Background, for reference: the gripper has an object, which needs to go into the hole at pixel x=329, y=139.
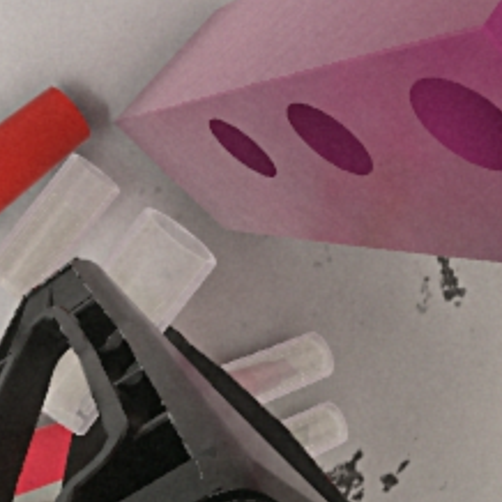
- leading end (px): x=180, y=236
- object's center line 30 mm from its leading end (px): x=69, y=377
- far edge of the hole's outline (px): x=316, y=153
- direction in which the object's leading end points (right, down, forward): [0.58, -0.73, 0.36]
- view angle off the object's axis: 79°
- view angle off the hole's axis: 69°
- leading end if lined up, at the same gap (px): x=236, y=255
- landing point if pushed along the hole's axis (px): x=265, y=134

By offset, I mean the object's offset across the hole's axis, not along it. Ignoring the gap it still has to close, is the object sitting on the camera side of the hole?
No

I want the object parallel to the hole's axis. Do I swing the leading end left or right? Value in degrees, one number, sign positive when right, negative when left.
2
